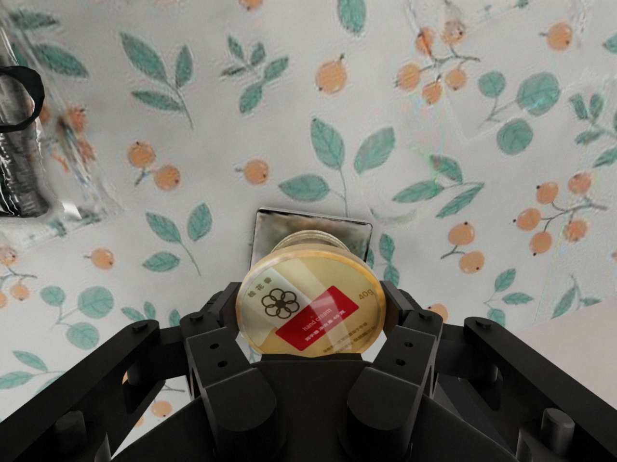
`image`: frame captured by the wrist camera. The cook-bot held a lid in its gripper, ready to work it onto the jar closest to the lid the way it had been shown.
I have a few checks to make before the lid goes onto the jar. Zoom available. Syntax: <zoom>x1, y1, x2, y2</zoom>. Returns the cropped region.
<zoom>180, 160, 460, 440</zoom>
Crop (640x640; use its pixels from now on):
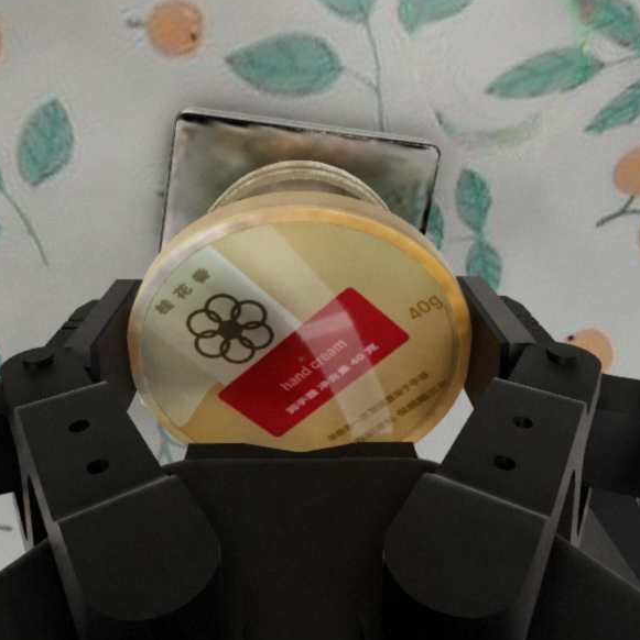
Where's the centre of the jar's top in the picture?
[299, 277]
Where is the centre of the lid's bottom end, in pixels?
[299, 337]
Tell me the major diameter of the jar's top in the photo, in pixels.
215 px
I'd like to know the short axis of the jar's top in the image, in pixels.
203 px
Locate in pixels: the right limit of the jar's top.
[408, 273]
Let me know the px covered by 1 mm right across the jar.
3.0
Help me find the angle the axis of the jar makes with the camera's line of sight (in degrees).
20°
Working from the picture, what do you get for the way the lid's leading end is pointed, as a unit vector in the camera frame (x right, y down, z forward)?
[0.00, -0.41, 0.91]
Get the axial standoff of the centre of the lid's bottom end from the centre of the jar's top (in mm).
64 mm
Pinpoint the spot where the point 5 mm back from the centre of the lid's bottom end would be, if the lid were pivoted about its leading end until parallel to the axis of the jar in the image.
[299, 347]
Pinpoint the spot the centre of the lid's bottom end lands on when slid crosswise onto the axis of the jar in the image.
[303, 374]
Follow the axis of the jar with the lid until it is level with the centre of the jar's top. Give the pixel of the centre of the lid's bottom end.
[296, 251]
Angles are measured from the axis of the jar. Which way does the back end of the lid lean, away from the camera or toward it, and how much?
Away from the camera, 15 degrees.
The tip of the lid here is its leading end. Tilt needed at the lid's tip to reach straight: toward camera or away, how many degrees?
Away, 15°
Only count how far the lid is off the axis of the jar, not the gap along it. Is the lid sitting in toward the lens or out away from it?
in
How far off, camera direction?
9 mm too close to the camera.
